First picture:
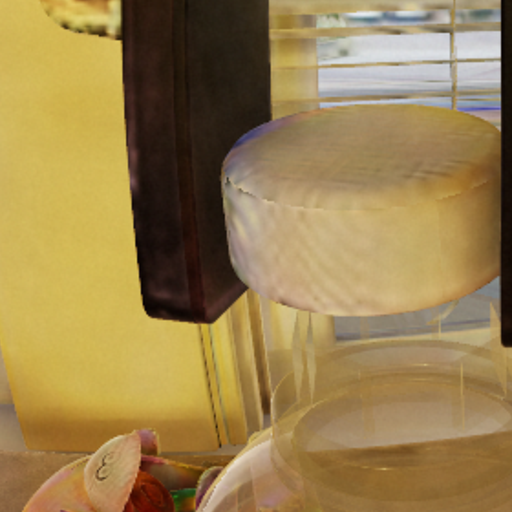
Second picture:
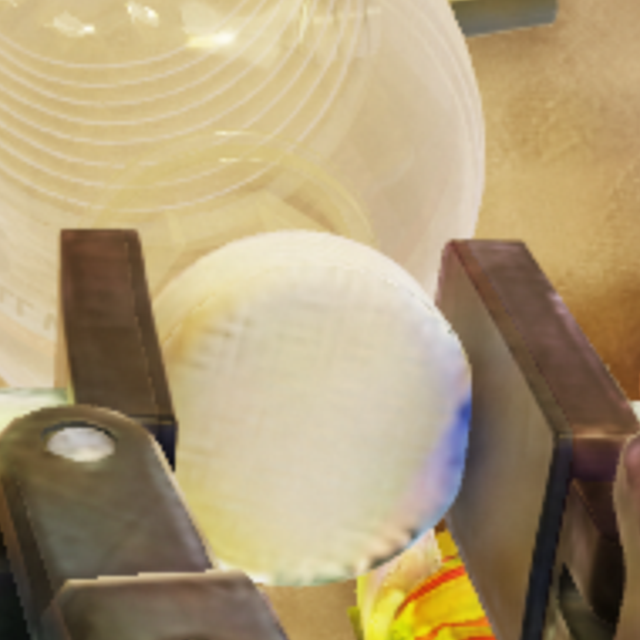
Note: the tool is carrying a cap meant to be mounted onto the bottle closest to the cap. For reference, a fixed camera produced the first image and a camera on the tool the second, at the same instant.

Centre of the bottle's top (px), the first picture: (403, 322)
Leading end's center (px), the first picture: (373, 242)
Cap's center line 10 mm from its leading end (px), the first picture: (367, 149)
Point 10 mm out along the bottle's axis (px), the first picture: (399, 229)
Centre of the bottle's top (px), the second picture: (241, 340)
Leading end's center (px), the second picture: (286, 392)
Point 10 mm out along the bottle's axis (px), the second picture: (257, 391)
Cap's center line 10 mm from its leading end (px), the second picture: (306, 430)
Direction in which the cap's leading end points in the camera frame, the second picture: [0.01, -0.29, 0.96]
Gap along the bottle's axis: 8.3 mm
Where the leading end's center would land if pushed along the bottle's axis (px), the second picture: (272, 349)
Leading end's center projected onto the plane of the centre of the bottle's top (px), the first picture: (377, 317)
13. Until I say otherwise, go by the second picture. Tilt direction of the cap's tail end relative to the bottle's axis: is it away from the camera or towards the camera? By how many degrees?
Towards, 9°
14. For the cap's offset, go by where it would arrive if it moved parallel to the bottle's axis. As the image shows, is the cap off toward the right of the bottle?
Yes
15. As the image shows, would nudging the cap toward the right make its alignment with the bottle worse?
Yes
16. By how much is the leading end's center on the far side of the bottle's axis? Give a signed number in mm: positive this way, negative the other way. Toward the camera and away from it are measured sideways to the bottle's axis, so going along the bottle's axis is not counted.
+1.9
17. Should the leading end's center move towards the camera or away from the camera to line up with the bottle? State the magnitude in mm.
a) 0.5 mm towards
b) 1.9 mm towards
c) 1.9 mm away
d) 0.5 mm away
b
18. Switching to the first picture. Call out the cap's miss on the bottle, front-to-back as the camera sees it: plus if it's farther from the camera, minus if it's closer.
+1.5 mm
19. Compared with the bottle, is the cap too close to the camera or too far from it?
Too far
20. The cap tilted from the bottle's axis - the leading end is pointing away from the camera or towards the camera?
Away
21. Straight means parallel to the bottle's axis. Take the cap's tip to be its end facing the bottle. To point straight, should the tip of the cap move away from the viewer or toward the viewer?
toward
